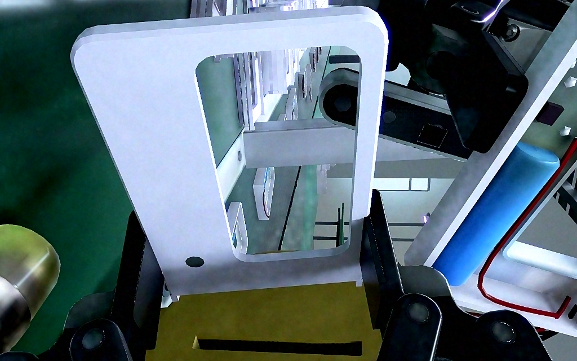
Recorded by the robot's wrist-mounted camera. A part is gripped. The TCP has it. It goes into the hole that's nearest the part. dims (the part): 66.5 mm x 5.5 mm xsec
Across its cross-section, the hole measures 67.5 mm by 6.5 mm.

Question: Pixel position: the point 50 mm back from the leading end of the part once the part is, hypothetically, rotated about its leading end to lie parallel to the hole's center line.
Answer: (249, 171)
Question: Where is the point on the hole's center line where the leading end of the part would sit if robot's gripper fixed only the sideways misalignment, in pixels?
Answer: (267, 288)
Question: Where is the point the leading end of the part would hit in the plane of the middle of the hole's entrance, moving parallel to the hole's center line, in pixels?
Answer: (276, 344)
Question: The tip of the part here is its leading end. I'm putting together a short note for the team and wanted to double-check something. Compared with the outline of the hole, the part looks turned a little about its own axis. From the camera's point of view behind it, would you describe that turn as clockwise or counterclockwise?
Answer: Counterclockwise
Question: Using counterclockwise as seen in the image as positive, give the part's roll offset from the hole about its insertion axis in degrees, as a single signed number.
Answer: 9
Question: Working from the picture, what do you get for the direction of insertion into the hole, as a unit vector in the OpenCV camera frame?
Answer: [0.08, 0.81, 0.58]
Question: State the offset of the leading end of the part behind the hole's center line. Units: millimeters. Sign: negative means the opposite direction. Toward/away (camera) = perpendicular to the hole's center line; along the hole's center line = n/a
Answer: +0.2
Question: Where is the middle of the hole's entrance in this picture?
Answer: (276, 345)
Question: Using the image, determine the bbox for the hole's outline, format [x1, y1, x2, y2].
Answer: [191, 335, 362, 356]
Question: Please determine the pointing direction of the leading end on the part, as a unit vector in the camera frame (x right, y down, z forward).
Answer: [0.05, 0.71, 0.70]
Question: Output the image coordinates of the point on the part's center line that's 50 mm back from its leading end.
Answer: (252, 188)
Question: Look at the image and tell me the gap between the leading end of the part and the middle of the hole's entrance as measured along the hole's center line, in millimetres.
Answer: 33.7 mm
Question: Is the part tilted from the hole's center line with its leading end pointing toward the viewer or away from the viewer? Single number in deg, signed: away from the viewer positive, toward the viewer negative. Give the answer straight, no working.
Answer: +9
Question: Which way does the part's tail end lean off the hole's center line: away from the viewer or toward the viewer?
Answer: Toward
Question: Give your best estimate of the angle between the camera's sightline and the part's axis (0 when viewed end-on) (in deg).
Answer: 33 degrees
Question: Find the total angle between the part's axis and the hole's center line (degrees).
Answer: 9 degrees
